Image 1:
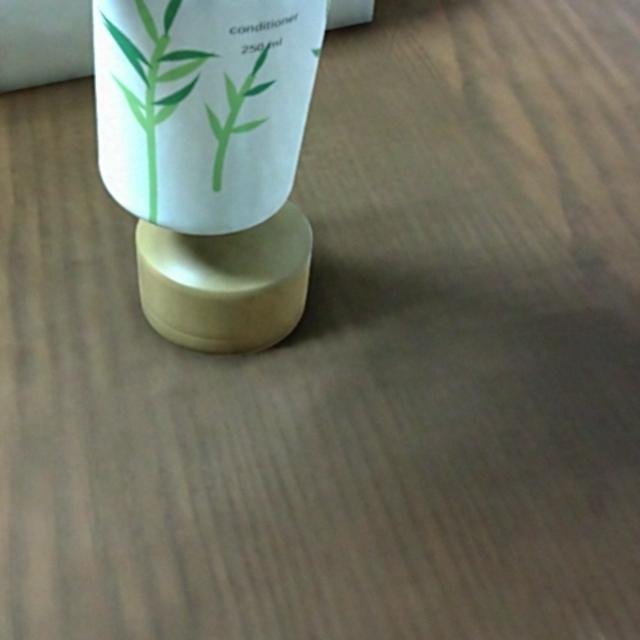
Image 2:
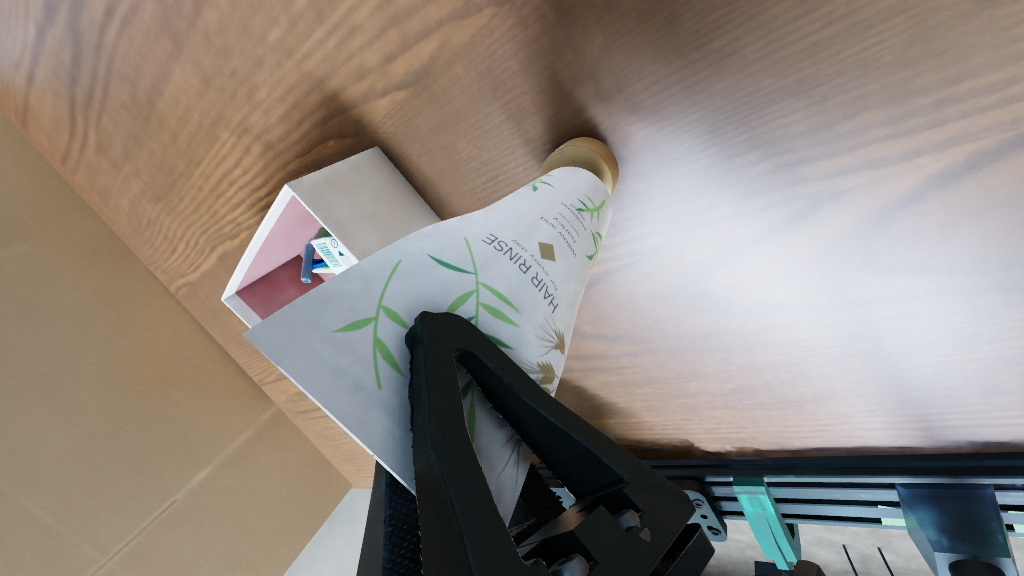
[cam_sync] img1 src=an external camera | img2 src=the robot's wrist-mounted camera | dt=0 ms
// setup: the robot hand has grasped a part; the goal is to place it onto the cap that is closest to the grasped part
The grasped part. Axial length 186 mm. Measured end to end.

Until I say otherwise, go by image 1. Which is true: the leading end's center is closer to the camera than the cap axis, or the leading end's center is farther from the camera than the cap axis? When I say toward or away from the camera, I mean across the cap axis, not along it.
closer
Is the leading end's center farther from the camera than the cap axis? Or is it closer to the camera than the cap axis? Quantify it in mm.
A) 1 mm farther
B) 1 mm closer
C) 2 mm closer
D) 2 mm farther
C
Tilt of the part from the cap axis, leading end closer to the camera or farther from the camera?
farther
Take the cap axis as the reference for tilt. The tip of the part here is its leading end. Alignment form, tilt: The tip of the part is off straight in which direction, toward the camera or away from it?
The tip is off straight by 4.6° away from the camera.
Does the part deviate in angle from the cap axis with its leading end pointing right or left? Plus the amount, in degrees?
left, 4.5°
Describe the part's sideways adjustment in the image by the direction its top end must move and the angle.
Left, 4.5°
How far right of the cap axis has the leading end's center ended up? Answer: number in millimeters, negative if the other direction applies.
-7
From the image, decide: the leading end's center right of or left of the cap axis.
left
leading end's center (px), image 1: (197, 171)
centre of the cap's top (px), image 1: (224, 232)
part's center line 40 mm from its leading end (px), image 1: (210, 38)
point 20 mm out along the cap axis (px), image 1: (225, 172)
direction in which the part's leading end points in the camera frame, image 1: [-0.15, 0.66, 0.73]
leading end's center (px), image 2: (570, 208)
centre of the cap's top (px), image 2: (574, 184)
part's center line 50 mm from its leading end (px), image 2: (547, 238)
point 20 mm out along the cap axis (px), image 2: (564, 196)
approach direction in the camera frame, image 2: [0.39, -0.53, 0.75]
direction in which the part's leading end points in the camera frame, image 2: [0.35, -0.45, 0.82]
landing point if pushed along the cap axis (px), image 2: (580, 195)
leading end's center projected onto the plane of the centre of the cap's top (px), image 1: (197, 236)
